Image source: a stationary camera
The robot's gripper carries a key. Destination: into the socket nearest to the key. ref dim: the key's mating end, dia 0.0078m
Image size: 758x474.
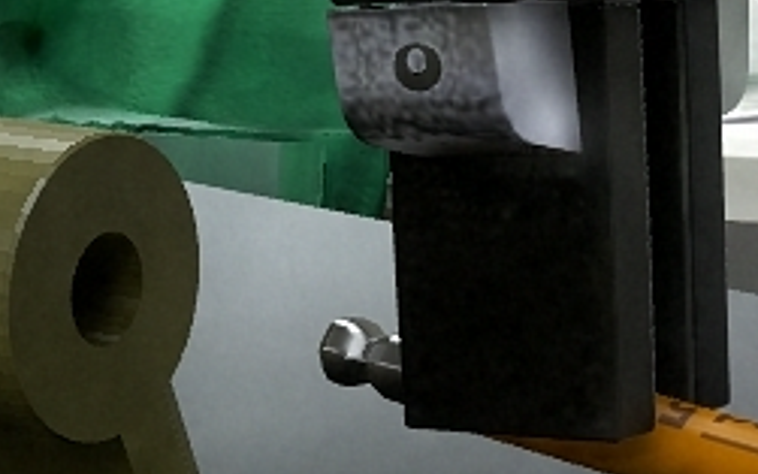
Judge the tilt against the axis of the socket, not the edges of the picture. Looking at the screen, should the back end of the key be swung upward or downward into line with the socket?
upward
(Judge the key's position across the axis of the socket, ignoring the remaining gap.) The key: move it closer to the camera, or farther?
Closer
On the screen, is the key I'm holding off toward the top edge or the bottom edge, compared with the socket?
bottom
